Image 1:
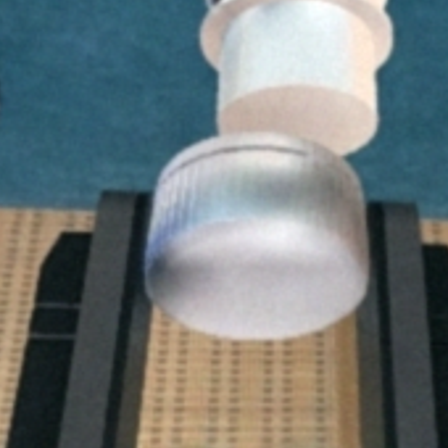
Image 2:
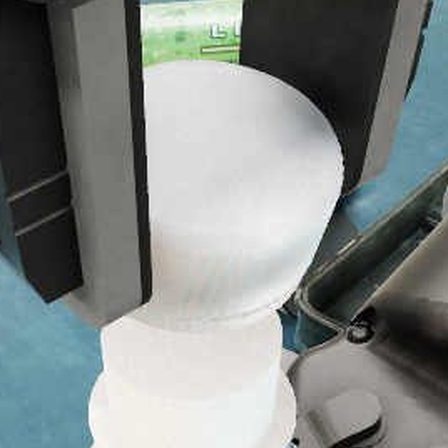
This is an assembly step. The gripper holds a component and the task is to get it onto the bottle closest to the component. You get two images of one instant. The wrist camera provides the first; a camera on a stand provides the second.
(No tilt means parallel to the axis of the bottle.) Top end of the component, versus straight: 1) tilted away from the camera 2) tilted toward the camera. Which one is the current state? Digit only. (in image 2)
2
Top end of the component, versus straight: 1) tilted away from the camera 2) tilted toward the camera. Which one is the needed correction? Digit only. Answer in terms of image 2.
1
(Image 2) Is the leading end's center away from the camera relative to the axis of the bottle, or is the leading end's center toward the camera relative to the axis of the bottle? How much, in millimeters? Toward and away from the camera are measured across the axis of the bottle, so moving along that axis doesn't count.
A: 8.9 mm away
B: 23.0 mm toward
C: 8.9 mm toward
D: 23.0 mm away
A
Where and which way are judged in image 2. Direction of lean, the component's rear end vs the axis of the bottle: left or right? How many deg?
right, 8°
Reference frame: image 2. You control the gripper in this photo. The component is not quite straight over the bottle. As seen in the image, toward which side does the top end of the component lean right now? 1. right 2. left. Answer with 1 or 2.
1
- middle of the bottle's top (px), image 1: (297, 127)
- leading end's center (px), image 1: (260, 196)
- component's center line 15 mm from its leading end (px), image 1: (257, 279)
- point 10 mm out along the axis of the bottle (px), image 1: (298, 185)
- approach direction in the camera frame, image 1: [-0.03, -0.86, 0.51]
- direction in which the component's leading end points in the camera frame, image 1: [-0.04, -0.74, 0.67]
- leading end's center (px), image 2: (188, 241)
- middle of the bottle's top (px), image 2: (190, 331)
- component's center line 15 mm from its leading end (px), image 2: (205, 154)
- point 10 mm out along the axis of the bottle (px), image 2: (190, 276)
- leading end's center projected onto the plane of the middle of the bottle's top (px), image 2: (188, 288)
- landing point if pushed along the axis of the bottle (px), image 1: (261, 147)
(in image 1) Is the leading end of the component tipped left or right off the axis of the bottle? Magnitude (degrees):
right, 1°
